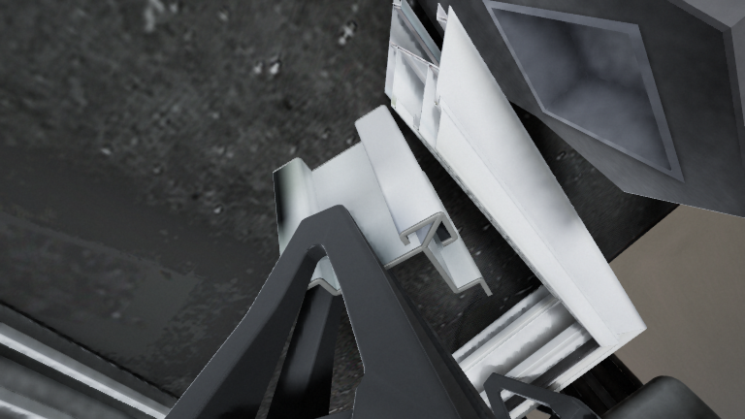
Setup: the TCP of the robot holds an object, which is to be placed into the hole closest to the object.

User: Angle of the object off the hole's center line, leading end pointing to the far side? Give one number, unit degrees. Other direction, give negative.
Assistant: 0
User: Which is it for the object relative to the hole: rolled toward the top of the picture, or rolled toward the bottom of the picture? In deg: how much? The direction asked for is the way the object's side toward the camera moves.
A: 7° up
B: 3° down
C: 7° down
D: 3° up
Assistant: C
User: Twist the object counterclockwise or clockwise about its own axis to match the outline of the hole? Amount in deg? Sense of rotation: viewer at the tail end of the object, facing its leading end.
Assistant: Counterclockwise, 7°
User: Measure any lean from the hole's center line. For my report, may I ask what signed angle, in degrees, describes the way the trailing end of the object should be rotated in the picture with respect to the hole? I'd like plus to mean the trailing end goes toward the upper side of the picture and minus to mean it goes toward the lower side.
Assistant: -12°
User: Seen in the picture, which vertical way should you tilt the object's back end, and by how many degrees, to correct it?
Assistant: Down, 12°
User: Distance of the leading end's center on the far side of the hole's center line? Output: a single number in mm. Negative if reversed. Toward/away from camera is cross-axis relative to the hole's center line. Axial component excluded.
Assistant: -2.9
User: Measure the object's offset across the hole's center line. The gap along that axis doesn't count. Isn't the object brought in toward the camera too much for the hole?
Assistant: Yes
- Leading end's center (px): (437,195)
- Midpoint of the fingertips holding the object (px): (334,224)
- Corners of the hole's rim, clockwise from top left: (490,7), (628,33), (672,171), (545,109)
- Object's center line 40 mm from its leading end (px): (338,250)
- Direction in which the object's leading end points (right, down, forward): [0.86, -0.49, -0.17]
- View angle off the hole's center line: 69°
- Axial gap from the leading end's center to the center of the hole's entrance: 57.0 mm
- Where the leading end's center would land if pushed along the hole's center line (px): (574,77)
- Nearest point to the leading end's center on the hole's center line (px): (439,198)
